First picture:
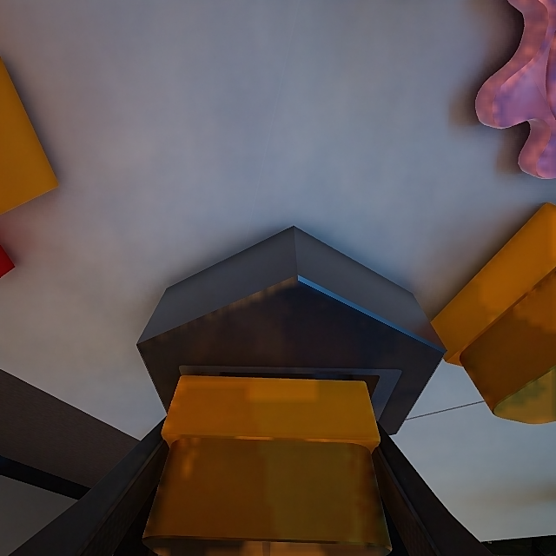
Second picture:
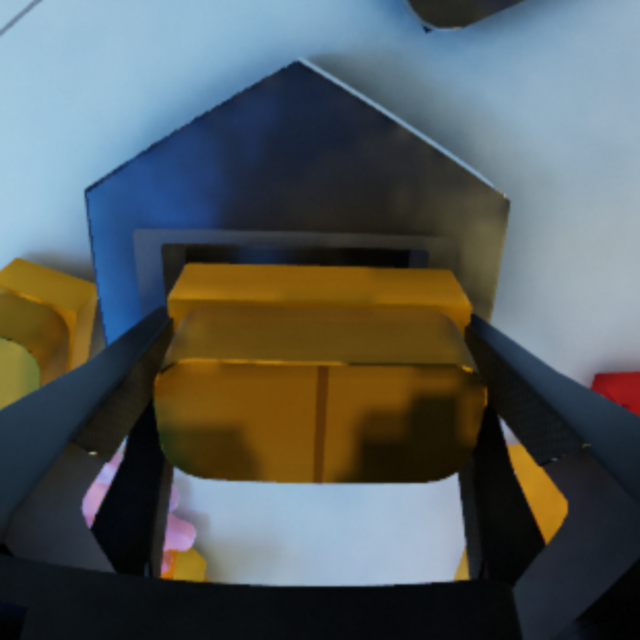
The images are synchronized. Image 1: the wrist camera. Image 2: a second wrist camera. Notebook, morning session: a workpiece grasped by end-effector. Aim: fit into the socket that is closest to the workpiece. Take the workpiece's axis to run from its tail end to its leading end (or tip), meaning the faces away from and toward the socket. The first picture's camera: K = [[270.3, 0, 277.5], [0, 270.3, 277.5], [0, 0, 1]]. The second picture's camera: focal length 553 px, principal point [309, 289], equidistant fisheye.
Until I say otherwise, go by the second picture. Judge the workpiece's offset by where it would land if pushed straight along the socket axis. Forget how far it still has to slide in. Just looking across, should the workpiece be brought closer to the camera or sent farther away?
closer
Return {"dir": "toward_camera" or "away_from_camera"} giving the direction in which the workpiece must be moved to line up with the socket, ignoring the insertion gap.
{"dir": "toward_camera"}
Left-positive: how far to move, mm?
6.0 mm
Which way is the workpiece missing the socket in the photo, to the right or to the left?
It's missing it to the right.
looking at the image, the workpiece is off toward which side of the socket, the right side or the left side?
the right side
